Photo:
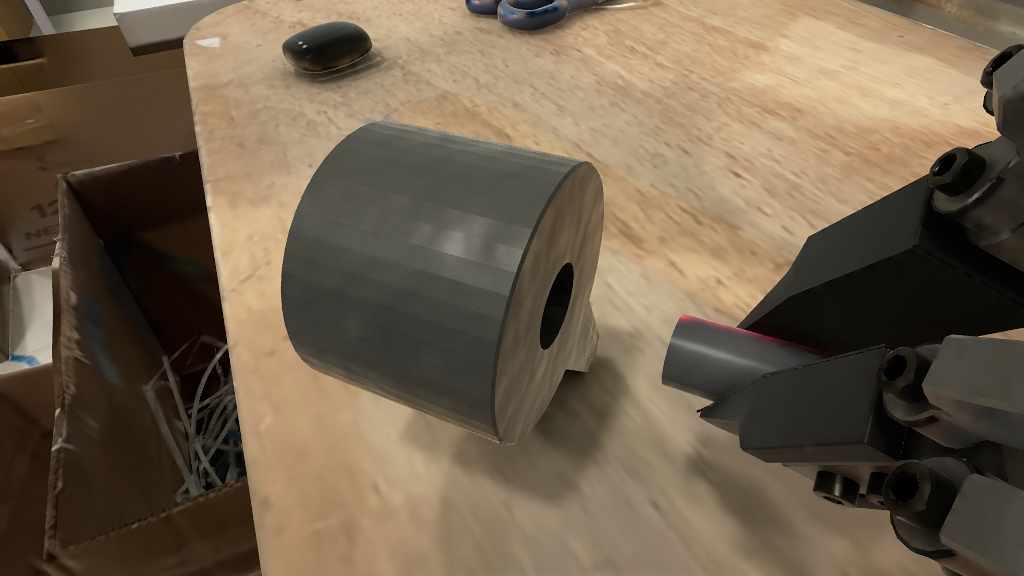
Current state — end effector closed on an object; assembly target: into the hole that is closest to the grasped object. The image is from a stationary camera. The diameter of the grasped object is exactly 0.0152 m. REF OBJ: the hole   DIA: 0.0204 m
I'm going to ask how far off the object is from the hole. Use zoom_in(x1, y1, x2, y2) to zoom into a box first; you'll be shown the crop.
zoom_in(380, 70, 780, 470)
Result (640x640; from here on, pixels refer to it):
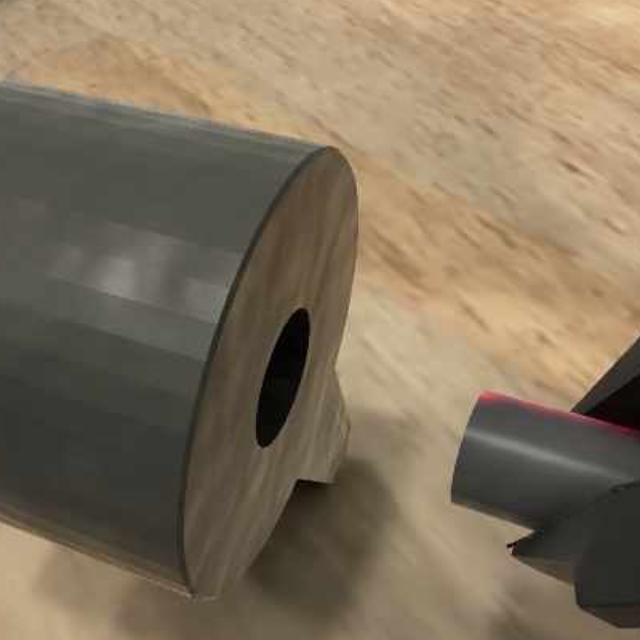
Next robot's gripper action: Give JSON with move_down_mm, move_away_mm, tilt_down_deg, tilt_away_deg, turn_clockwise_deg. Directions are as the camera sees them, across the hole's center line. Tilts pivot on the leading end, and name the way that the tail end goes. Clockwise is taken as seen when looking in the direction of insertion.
{"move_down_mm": -1.6, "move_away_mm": 3.3, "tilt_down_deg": 0, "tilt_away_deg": 6, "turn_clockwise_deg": 0}
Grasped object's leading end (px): (470, 446)
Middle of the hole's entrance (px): (284, 378)
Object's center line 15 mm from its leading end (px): (591, 483)
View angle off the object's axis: 81 deg
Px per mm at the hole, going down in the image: 7.1
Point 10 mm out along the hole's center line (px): (351, 398)
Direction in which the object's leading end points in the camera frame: [-0.87, -0.25, 0.42]
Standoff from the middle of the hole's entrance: 27.0 mm
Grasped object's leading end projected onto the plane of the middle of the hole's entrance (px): (274, 387)
